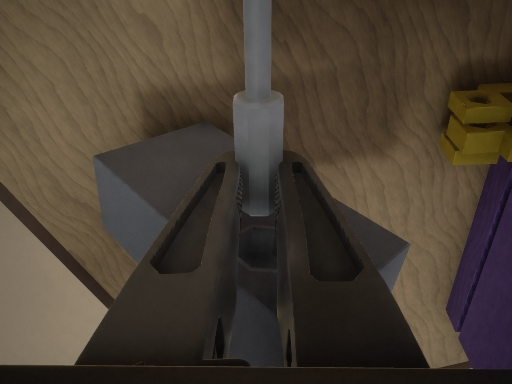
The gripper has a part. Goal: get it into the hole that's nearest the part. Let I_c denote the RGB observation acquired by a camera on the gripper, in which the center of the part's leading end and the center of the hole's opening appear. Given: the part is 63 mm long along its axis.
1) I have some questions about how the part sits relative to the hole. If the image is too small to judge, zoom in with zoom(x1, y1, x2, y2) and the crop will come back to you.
zoom(110, 60, 420, 370)
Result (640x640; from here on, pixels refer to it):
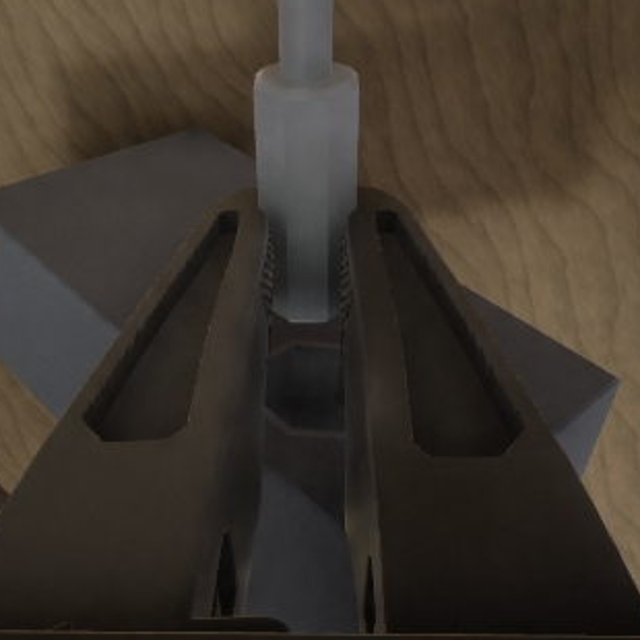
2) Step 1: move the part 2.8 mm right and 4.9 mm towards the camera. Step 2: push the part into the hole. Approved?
No. Tilt the part's back end 6° right, pivoting on its leading end. Then make that move, and push it straight in.
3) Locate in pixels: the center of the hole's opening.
[318, 386]
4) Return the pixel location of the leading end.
[308, 300]
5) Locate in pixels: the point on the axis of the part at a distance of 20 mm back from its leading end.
[307, 166]
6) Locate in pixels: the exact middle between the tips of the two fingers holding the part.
[308, 226]
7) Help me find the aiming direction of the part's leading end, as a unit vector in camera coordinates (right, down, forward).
[0.01, 0.84, 0.54]
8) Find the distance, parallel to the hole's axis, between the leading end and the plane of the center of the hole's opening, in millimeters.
10.6 mm
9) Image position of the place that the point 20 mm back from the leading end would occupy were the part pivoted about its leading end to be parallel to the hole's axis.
[325, 169]
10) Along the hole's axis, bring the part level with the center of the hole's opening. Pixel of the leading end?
[301, 360]
